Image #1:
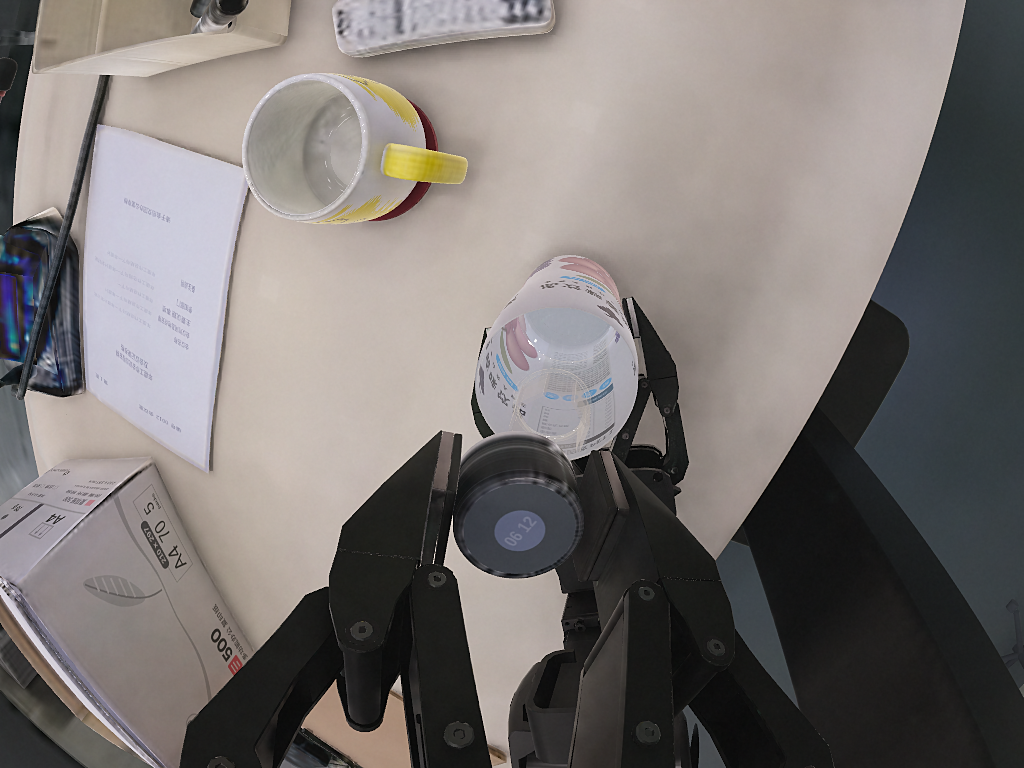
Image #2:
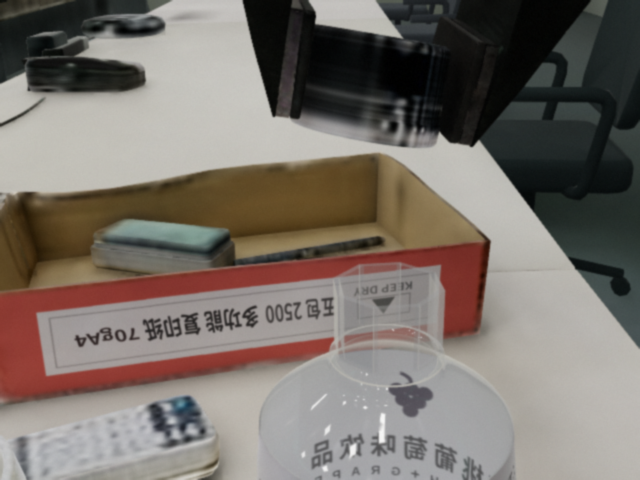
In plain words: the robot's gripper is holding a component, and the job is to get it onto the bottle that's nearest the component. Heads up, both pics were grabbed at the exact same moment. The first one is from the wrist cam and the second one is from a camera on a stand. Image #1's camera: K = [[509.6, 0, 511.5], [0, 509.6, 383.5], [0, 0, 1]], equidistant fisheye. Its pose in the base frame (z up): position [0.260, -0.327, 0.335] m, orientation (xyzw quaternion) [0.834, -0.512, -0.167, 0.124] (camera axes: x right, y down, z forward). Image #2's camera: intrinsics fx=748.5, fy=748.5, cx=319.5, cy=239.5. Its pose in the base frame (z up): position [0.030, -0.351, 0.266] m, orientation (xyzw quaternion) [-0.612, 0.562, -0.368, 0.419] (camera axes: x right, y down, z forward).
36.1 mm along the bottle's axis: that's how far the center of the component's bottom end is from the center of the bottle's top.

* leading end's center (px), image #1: (513, 486)
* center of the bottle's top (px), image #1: (548, 429)
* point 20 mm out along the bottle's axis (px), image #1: (542, 461)
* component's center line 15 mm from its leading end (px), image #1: (518, 518)
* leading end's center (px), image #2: (362, 132)
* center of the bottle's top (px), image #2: (388, 283)
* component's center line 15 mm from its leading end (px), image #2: (376, 61)
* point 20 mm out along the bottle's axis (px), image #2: (389, 202)
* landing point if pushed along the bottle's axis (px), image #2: (362, 284)
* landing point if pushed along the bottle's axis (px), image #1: (530, 423)
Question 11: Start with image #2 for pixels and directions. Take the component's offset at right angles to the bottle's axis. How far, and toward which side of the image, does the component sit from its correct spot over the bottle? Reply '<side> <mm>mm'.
left 5.9mm
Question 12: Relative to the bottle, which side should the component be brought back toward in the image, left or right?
Right
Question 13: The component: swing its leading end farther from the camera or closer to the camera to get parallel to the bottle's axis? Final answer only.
farther
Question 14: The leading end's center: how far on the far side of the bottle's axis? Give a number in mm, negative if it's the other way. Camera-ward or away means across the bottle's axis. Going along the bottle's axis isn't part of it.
-0.8
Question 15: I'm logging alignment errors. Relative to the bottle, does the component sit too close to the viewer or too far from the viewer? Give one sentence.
It sits too close to the viewer.
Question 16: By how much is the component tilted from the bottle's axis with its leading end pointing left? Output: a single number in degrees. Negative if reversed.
+10
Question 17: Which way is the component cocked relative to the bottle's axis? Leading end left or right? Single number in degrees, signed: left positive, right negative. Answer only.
+10
